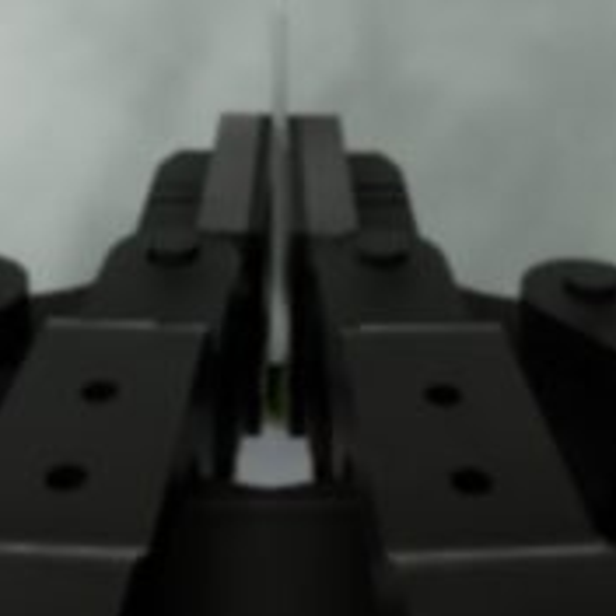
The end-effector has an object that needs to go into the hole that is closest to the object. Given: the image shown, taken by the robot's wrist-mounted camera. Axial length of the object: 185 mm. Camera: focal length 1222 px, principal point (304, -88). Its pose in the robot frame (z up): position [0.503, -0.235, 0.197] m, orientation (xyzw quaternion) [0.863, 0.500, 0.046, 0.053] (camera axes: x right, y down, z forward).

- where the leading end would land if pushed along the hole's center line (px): (266, 393)

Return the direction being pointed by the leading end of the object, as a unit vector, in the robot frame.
[0.87, -0.50, -0.02]
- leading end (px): (276, 358)
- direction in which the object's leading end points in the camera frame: [0.00, 0.99, 0.16]

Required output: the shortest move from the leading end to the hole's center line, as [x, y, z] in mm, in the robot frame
[0.8, 0.8, -2.5]
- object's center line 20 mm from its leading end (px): (276, 213)

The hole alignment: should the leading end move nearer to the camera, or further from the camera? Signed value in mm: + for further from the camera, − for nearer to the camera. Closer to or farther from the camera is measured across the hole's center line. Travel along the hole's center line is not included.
2.6

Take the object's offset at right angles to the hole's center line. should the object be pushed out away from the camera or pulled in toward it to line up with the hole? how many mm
pushed out away from the camera, 2.6 mm
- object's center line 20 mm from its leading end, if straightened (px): (316, 216)

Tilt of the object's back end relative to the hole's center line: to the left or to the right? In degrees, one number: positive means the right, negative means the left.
-14
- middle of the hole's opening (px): (274, 385)
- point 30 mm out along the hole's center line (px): (333, 176)
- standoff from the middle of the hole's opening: 5.0 mm

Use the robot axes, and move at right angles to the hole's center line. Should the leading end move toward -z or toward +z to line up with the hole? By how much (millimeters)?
2.5 mm -z

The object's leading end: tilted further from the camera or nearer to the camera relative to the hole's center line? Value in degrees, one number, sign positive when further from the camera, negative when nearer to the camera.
4

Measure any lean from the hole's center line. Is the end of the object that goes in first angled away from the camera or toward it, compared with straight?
away
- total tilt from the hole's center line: 15 degrees
